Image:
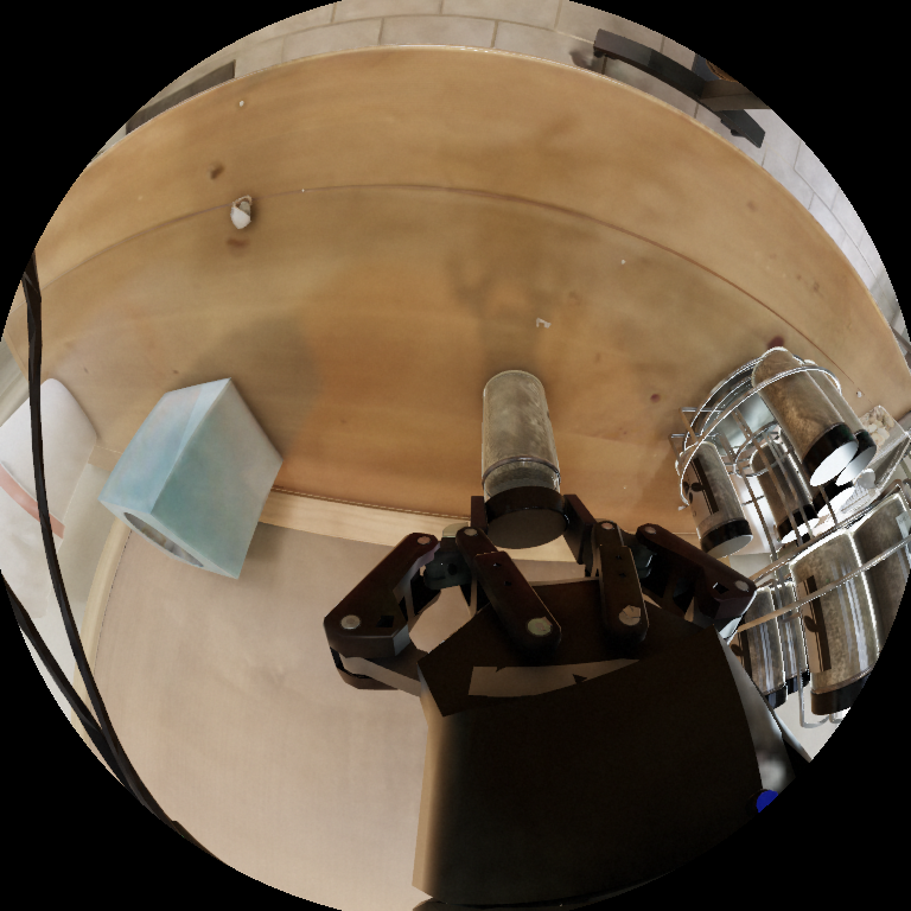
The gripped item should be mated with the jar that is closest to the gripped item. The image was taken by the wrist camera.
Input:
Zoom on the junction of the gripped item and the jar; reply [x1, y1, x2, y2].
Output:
[460, 410, 620, 570]
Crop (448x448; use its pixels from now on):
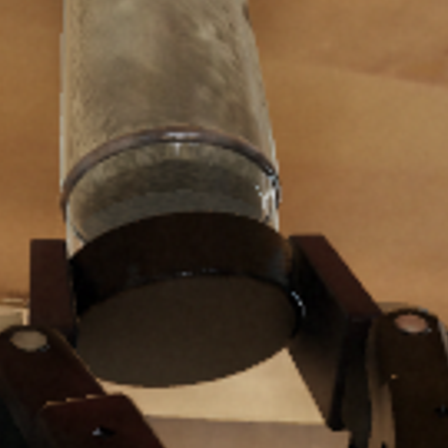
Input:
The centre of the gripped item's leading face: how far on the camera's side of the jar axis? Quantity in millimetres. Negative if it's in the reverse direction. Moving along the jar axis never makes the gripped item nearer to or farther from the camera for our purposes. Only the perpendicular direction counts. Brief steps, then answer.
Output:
Leading end at [176, 279], jar at [173, 255]
Gap along the axis ≈ 3.5 mm
Pushed straight on, it lands at [175, 263]
Its miss has a component of 8.3 px farther from the camera
Scale that way ≈ 2.79 px/mm
Offset = 8.3 / 2.79 = 3.0 mm
Final answer: -3.0
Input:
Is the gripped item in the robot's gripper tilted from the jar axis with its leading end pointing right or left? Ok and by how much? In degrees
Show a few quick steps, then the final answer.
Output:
Leading end at [176, 279]
10 mm back along its center line: [182, 326]
If it were straight, that would be at [178, 327]
The difference has a component of 3.9 px right
At about 5.53 px/mm, that's 3.9 / 5.53 = 0.7 mm
Its back end leans asin(0.7 / 10) = 4° that way, so its leading end points left
Final answer: Left, 4°
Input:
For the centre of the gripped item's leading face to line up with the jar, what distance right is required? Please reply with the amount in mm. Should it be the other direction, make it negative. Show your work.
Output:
Leading end at [176, 279], jar at [173, 255]
Gap along the axis ≈ 3.5 mm
Pushed straight on, it lands at [175, 263]
Its miss has a component of 0.9 px right
Scale that way ≈ 5.33 px/mm
Offset = 0.9 / 5.33 = 0.2 mm
Final answer: -0.2
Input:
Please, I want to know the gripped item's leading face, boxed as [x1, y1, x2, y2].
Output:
[57, 209, 293, 335]
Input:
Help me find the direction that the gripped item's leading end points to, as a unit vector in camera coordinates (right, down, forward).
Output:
[0.00, -0.76, 0.66]
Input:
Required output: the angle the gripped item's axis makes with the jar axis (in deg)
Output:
4°
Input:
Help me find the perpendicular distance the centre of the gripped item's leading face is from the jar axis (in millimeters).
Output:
3.0 mm
